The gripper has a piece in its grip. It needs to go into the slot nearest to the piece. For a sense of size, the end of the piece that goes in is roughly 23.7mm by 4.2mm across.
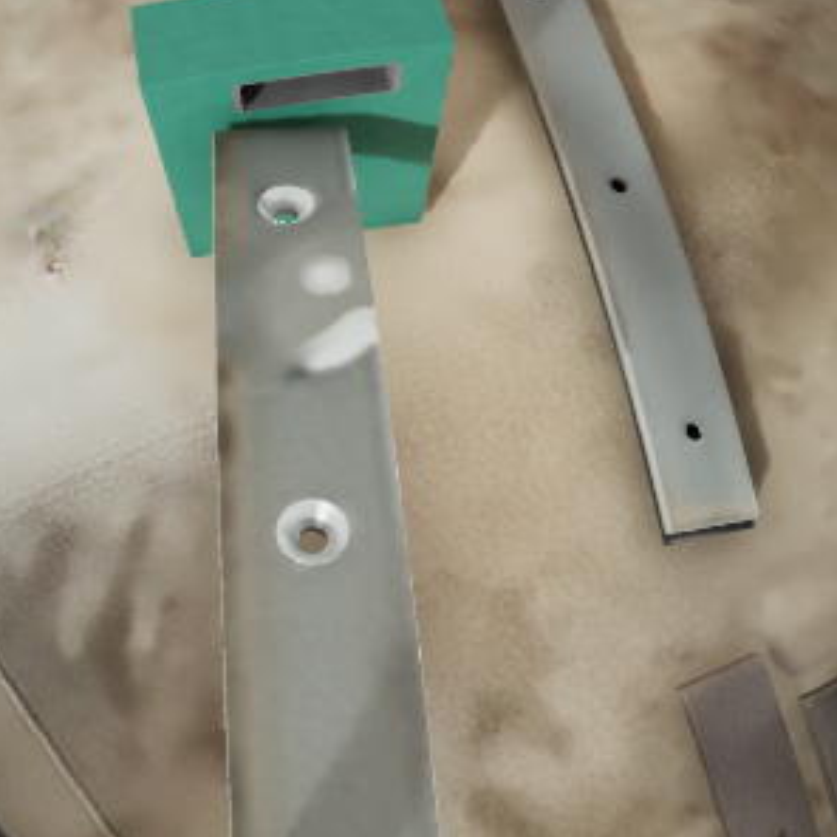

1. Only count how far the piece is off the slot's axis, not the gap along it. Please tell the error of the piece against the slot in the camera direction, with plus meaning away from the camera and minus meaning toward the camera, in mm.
+6.3 mm
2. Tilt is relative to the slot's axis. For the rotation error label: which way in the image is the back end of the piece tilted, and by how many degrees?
Left, 4°
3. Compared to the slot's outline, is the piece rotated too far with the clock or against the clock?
with
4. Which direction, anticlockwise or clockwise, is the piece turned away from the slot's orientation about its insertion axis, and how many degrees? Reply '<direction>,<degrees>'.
clockwise,4
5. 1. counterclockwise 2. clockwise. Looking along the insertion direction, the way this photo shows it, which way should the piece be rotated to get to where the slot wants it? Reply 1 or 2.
1
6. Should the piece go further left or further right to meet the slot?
right
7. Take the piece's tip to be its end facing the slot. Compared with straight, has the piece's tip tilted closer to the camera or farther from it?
Farther from the camera.
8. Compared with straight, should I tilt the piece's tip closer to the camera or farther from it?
Closer to the camera.
